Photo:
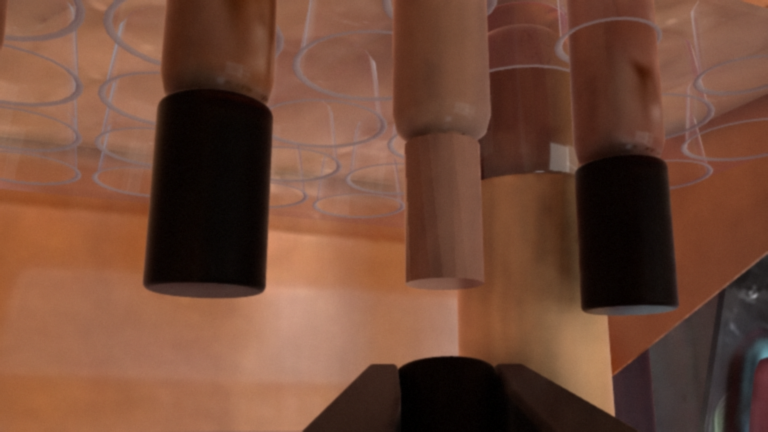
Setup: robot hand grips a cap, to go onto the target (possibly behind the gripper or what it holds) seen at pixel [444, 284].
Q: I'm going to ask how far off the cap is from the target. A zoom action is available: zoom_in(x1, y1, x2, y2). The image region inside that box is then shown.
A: zoom_in(320, 182, 570, 432)
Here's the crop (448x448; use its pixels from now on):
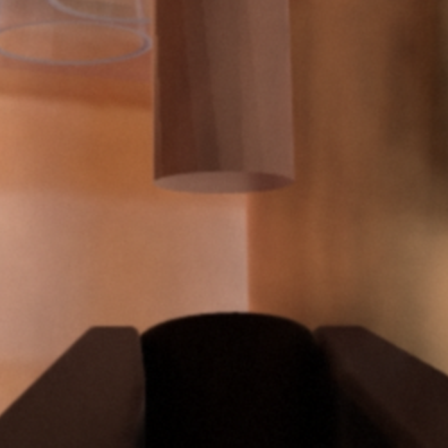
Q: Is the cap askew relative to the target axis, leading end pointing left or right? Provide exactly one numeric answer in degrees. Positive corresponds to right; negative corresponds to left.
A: -2
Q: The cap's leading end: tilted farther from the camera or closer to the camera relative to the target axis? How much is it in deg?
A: Farther, 14°
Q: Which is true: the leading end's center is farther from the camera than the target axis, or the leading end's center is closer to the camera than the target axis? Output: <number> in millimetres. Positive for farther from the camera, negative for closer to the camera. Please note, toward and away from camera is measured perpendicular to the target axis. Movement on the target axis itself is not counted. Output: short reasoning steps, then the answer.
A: Leading end at (224, 336), target at (222, 183)
Gap along the axis ≈ 11.3 mm
Pushed straight on, it lands at (222, 200)
Its miss has a component of 17.3 px farther from the camera
Scale that way ≈ 1.83 px/mm
Offset = 17.3 / 1.83 = 9.5 mm
=> 9.5
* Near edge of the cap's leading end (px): (223, 309)
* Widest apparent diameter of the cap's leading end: 177 px
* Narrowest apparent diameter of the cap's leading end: 50 px
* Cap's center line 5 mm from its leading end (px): (227, 396)
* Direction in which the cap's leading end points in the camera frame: [-0.01, -0.88, 0.47]
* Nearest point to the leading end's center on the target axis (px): (225, 330)
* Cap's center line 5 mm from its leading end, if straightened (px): (226, 398)
